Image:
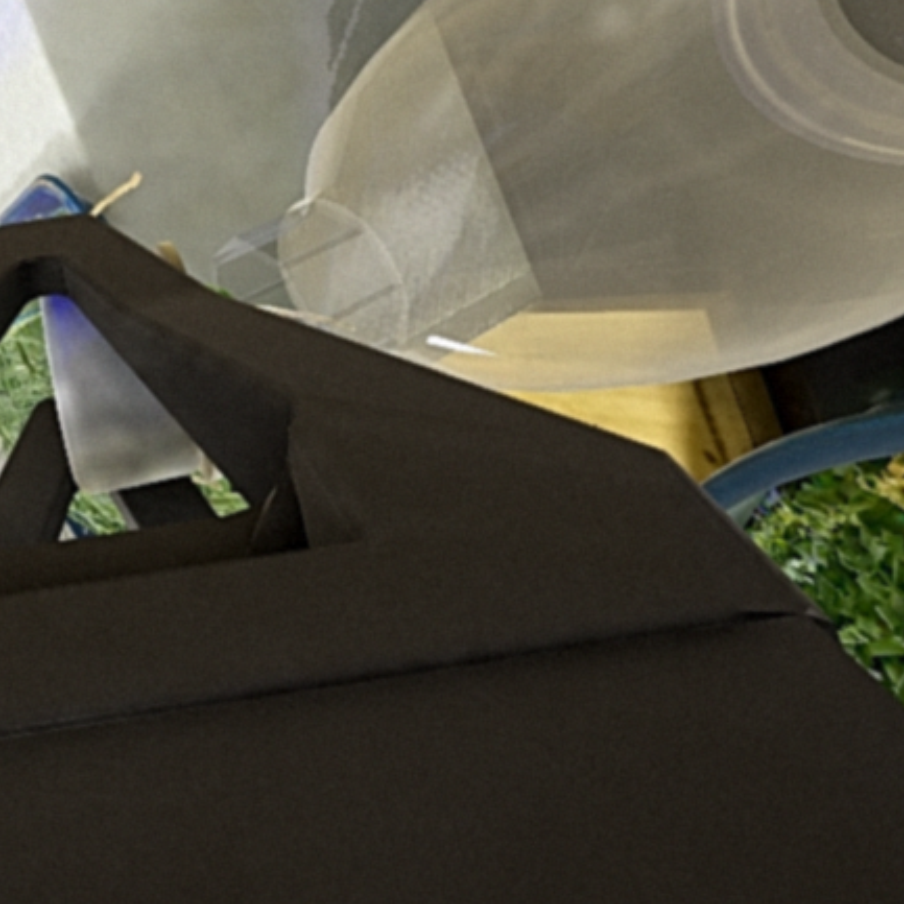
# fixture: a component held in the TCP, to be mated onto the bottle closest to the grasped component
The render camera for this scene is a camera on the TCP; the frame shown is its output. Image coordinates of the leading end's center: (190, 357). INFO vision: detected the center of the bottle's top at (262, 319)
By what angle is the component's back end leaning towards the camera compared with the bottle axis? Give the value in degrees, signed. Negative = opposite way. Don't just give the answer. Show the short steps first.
If it were straight, the component would be seen about 67° from end-on
It's seen about 82° from end-on
Its back end leans 82 - 67 = 15° farther from the camera, so its leading end points closer to the camera
Final answer: -15
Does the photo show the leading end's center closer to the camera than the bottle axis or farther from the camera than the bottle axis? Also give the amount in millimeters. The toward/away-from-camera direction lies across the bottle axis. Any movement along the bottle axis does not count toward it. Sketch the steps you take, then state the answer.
Leading end at (190, 357), bottle at (262, 319)
Gap along the axis ≈ 12.7 mm
Pushed straight on, it lands at (263, 321)
Its miss has a component of 0.2 px closer to the camera
Scale that way ≈ 3.41 px/mm
Offset = 0.2 / 3.41 = 0.1 mm
Final answer: 0.1 mm closer
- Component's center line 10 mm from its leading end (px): (119, 372)
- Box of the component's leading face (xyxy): [162, 241, 224, 478]
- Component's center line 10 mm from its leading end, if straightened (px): (128, 389)
